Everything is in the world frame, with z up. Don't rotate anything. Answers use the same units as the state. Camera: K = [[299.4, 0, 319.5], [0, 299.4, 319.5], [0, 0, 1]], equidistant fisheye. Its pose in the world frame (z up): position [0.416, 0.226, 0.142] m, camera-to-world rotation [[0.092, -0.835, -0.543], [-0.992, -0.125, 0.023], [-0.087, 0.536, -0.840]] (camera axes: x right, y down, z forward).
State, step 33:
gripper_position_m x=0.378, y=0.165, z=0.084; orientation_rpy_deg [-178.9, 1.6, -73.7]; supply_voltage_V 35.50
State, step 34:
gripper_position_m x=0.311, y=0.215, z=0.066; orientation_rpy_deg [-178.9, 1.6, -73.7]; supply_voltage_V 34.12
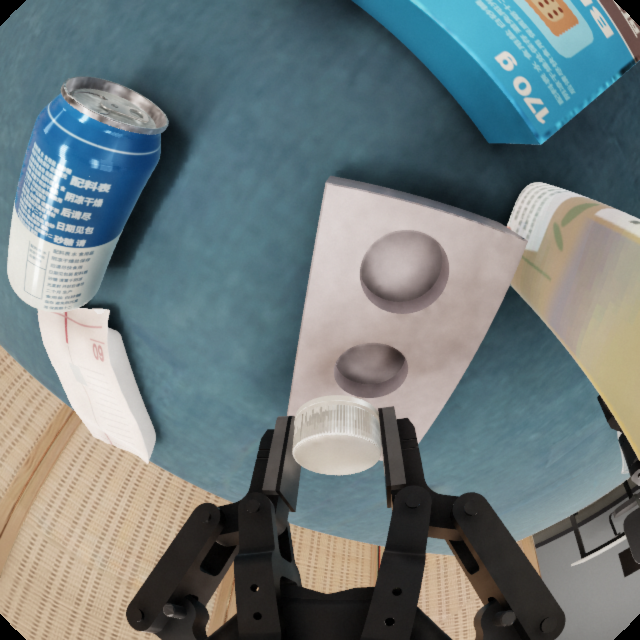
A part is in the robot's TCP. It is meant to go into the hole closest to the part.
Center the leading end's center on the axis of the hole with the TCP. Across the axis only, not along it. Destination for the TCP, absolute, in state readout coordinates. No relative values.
x=0.315, y=0.200, z=0.066

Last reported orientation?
[-178.9, 1.6, -73.7]

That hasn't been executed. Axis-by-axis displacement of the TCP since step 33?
x=-0.067, y=0.050, z=-0.018

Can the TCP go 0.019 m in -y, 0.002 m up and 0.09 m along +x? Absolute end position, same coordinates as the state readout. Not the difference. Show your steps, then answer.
Now at x=0.311, y=0.215, z=0.066
Move by x=0.090, y=-0.019, z=0.002
x: 0.311 + 0.090 = 0.401
y: 0.215 - 0.019 = 0.196
z: 0.066 + 0.002 = 0.068
=> x=0.401, y=0.196, z=0.068
